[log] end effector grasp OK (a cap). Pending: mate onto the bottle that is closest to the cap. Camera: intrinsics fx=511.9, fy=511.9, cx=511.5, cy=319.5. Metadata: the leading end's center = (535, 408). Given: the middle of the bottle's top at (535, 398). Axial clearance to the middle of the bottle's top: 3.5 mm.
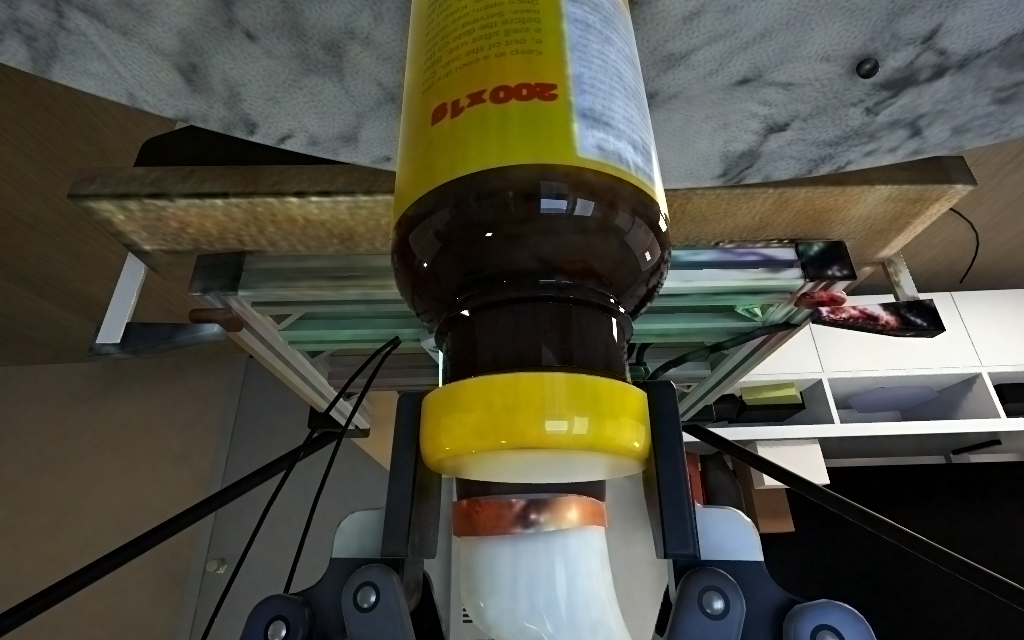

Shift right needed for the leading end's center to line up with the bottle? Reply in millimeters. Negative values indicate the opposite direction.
+0.1
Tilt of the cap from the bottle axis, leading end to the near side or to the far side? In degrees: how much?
0.2 degrees to the near side
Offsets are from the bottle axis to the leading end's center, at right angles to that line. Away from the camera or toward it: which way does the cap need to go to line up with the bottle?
away
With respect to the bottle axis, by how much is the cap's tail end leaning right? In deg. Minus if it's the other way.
-1.8
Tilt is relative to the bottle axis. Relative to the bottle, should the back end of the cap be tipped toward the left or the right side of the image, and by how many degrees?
Toward the right side, 1.8 degrees
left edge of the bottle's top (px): (441, 402)
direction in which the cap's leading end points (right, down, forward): [0.01, -0.91, 0.42]
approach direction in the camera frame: [-0.02, -0.91, 0.42]
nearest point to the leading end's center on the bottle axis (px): (536, 412)
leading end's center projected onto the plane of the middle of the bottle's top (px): (535, 394)
